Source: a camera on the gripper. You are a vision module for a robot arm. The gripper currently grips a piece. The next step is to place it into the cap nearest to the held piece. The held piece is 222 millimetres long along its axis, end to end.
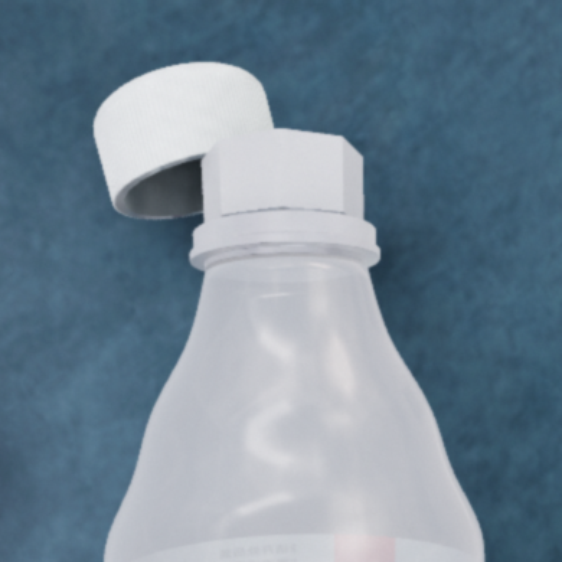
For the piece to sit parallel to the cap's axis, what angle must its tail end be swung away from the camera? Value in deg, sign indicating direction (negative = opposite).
-1
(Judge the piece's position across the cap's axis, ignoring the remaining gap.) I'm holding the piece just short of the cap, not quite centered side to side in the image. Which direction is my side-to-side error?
Rightward.
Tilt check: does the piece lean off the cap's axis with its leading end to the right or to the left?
Right
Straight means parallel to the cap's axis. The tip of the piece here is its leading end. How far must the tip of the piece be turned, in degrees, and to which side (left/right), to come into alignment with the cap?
13 degrees, left
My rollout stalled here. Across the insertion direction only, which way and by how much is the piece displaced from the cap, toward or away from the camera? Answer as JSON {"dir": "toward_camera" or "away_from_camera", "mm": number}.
{"dir": "toward_camera", "mm": 13.4}
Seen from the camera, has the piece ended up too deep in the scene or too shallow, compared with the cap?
Too shallow
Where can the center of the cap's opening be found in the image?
(199, 187)
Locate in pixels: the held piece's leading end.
(282, 158)
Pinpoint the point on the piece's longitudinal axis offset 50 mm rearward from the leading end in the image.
(291, 463)
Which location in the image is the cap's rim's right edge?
(272, 167)
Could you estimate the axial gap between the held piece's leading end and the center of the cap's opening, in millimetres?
3.0 mm
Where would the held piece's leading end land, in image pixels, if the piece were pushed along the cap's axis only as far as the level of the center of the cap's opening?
(277, 138)
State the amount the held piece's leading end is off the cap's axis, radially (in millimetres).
20.2 mm
